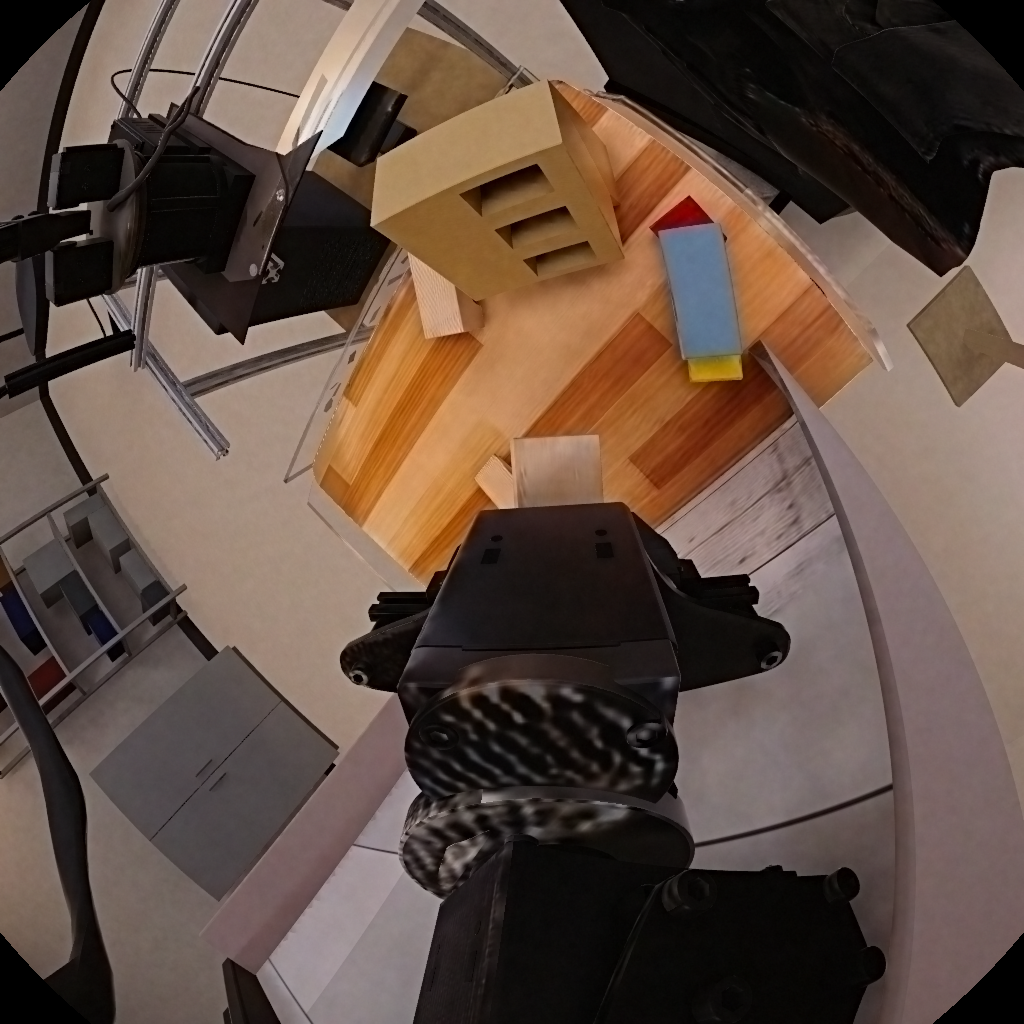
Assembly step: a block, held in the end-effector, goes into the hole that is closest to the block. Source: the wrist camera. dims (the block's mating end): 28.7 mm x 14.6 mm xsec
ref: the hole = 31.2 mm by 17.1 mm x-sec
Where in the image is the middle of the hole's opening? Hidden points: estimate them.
[537, 228]
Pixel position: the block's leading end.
[553, 437]
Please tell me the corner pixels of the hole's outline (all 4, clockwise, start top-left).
[494, 229], [565, 205], [580, 228], [512, 249]
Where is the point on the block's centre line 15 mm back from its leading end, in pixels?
[556, 480]
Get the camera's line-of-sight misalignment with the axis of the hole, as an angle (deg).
51
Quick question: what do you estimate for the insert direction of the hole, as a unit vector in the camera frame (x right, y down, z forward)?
[-0.08, -1.00, 0.06]
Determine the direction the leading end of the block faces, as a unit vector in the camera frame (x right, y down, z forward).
[-0.07, -0.99, -0.07]
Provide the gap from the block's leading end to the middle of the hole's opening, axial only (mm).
90
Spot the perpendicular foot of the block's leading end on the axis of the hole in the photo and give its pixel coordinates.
[562, 437]
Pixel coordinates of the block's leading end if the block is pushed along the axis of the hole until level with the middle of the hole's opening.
[529, 225]
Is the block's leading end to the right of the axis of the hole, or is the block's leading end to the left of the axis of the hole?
left
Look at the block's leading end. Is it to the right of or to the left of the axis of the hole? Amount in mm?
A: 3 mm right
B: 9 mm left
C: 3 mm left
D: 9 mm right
C
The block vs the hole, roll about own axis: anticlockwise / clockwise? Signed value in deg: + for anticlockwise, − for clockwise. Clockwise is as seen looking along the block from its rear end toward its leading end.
-31
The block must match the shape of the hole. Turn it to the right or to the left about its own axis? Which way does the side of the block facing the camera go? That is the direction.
left
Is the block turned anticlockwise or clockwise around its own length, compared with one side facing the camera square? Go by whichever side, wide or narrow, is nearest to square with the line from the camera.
clockwise
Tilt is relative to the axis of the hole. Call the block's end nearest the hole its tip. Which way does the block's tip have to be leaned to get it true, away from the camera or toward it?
Away
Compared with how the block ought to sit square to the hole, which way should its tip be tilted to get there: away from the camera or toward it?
Away from the camera
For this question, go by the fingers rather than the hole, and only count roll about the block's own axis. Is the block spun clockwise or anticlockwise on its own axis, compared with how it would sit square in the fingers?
clockwise
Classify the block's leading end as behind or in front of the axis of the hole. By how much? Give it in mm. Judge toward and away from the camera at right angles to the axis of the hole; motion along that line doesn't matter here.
3 mm in front
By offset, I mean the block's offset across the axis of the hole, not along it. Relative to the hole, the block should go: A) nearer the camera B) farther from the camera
B
